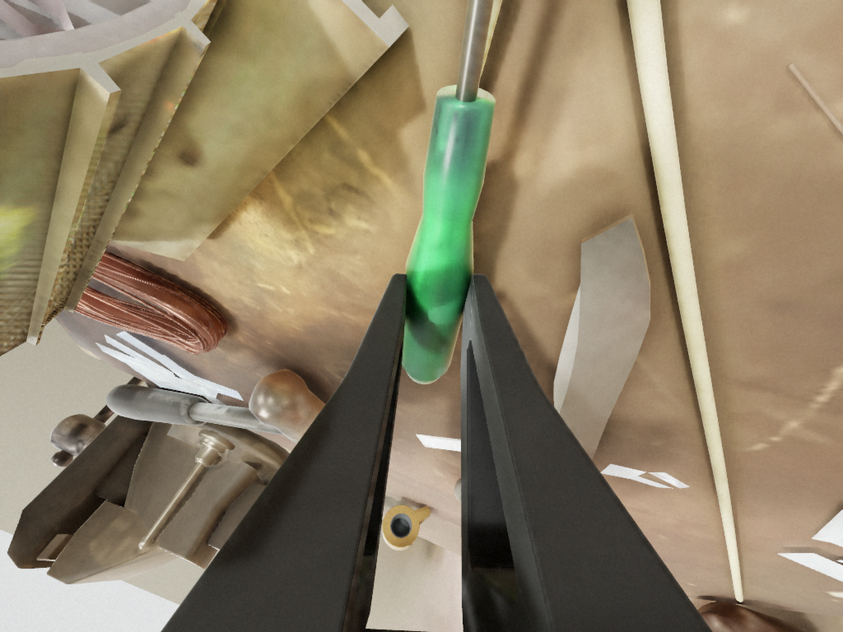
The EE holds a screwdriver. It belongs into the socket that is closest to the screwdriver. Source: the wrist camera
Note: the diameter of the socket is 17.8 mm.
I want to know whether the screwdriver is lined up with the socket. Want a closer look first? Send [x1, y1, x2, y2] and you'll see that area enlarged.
[250, 200, 620, 570]
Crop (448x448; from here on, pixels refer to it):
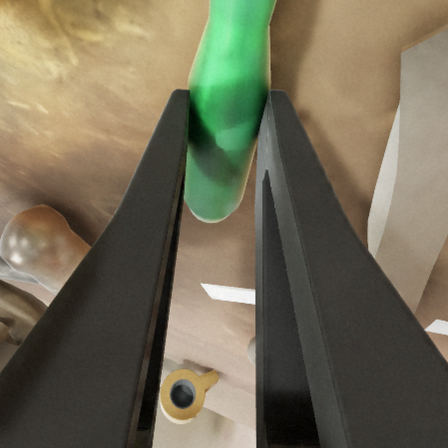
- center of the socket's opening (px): (182, 393)
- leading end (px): (210, 205)
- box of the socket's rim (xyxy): [170, 380, 194, 407]
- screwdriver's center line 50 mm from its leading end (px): (228, 90)
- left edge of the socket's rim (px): (170, 393)
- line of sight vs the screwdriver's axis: 28°
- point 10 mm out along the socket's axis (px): (183, 391)
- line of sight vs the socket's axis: 10°
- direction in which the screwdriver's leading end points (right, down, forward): [-0.07, 0.59, 0.80]

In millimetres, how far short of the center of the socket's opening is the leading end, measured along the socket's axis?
Unclear from nearly end-on: about 226 to 265 mm. A look from the side would help.
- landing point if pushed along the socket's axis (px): (179, 382)
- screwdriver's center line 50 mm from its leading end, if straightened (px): (232, 80)

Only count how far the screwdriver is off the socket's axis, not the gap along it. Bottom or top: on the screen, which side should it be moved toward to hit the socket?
bottom

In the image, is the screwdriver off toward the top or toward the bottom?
Top

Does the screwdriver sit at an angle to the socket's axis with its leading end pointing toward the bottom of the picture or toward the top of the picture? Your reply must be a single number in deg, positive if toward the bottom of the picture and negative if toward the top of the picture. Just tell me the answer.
-3
